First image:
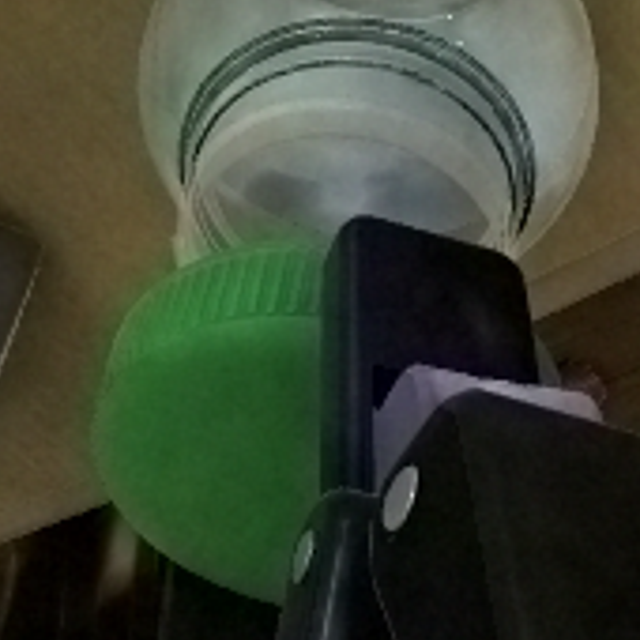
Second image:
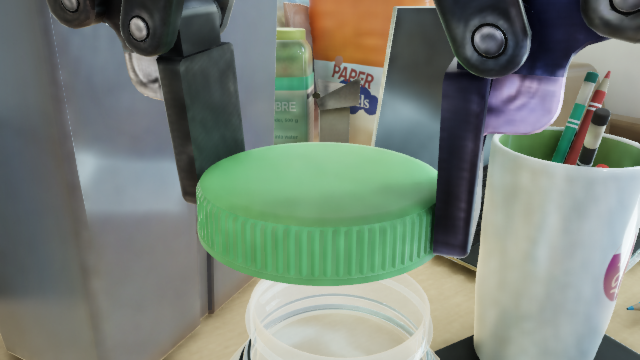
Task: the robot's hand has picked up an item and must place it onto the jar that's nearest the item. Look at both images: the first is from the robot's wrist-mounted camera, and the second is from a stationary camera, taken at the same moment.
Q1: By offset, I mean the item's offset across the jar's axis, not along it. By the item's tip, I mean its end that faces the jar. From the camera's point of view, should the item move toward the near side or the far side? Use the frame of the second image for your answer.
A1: Toward the far side.
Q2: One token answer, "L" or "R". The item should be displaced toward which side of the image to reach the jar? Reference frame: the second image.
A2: R
